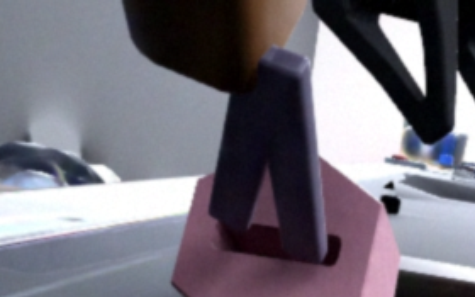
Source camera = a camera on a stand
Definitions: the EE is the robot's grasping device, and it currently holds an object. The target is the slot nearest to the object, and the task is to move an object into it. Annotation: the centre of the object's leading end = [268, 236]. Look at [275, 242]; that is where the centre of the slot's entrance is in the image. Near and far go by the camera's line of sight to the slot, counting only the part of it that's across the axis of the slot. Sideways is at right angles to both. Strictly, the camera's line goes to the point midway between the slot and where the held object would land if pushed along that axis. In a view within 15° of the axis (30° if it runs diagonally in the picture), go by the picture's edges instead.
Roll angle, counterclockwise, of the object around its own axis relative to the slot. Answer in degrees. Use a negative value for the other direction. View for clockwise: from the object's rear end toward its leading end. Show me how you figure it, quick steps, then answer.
Across its leading end, its midline runs from [212, 212] to [324, 259]
Matched to the slot, that would run from [208, 222] to [328, 249]
So it's rolled about 11° clockwise
=> -11
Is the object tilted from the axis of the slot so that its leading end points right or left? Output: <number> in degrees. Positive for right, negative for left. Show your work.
Leading end at [268, 236]
30 mm back along its center line: [259, 113]
If it were straight, that would be at [205, 131]
The difference has a component of 55.9 px right
At about 8.99 px/mm, that's 55.9 / 8.99 = 6.2 mm
Its rear end leans asin(6.2 / 30) = 12° that way, so its leading end points left
=> -12
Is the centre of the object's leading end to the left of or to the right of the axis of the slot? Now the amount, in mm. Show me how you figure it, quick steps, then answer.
Leading end at [268, 236], slot at [275, 242]
Gap along the axis ≈ 3.3 mm
Pushed straight in, it lands at [274, 245]
Its miss has a component of 2.6 px left
Scale that way ≈ 7.13 px/mm
Offset = 2.6 / 7.13 = 0.4 mm
=> left, 0.4 mm
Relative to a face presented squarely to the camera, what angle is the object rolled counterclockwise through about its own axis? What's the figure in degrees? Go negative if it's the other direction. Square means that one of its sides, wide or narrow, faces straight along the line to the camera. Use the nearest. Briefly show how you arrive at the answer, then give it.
Across its leading end, its midline runs from [212, 212] to [324, 259]
Square to the camera, that would run from [206, 239] to [330, 232]
So it's rolled about 29° clockwise
=> -29
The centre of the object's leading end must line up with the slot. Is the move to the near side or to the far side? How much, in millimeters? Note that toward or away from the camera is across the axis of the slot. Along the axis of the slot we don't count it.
far side, 0.2 mm
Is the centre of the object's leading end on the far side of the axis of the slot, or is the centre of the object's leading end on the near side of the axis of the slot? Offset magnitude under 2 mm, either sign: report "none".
none
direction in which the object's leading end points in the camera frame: [-0.05, 0.31, 0.95]
